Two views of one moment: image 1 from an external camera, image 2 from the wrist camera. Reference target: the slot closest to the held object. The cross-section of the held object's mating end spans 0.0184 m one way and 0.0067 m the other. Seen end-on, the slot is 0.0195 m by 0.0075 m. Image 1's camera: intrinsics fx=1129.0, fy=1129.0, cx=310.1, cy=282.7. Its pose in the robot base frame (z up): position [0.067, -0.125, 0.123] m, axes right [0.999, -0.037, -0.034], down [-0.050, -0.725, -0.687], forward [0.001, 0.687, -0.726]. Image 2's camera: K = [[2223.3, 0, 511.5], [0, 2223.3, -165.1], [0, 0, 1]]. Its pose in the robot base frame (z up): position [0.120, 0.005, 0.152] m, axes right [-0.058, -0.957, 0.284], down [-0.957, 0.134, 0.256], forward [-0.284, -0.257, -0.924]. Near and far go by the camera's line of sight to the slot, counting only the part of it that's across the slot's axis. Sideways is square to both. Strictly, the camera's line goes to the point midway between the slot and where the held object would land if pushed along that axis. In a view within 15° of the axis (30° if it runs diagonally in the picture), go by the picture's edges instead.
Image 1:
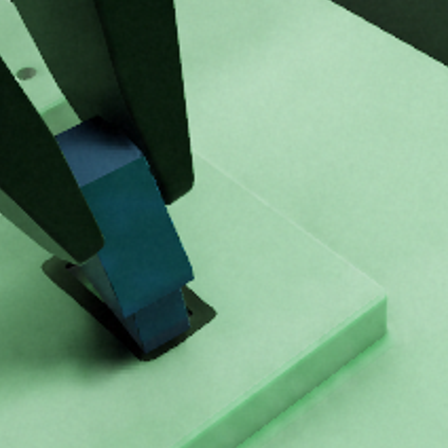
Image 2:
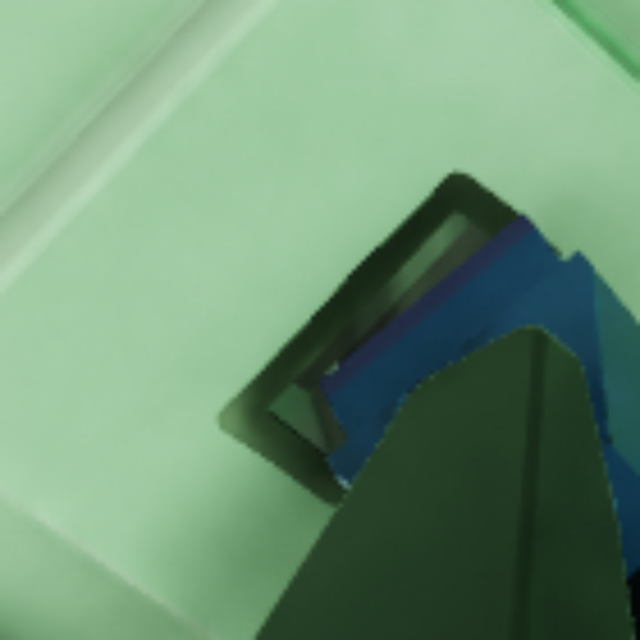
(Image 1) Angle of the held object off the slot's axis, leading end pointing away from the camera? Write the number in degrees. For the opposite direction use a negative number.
2
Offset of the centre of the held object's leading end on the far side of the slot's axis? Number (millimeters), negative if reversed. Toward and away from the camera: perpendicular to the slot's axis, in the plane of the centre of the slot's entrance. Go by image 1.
-3.5
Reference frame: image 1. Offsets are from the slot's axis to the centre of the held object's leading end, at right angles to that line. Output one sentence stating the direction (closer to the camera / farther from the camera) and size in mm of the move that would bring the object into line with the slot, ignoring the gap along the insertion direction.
Move it 3.5 mm farther from the camera.
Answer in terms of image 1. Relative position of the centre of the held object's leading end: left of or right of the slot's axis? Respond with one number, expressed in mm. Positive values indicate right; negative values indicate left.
0.6
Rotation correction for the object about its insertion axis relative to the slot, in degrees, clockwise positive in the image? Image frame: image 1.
-8
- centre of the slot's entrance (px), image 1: [127, 289]
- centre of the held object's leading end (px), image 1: [133, 297]
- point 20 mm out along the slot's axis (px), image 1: [102, 175]
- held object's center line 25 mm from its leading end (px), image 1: [88, 155]
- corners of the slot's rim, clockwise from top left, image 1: [62, 266], [107, 239], [195, 313], [149, 344]
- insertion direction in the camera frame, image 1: [0.03, 0.69, 0.73]
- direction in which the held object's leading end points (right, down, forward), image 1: [0.08, 0.65, 0.76]
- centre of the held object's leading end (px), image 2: [447, 325]
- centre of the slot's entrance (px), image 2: [397, 339]
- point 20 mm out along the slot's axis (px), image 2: [473, 490]
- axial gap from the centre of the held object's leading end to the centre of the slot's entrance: 1.8 mm
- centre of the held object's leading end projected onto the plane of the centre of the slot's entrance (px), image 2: [440, 313]
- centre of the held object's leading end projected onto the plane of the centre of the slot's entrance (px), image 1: [135, 307]
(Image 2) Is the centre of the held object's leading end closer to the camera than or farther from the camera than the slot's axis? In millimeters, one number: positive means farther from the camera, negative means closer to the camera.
-0.1
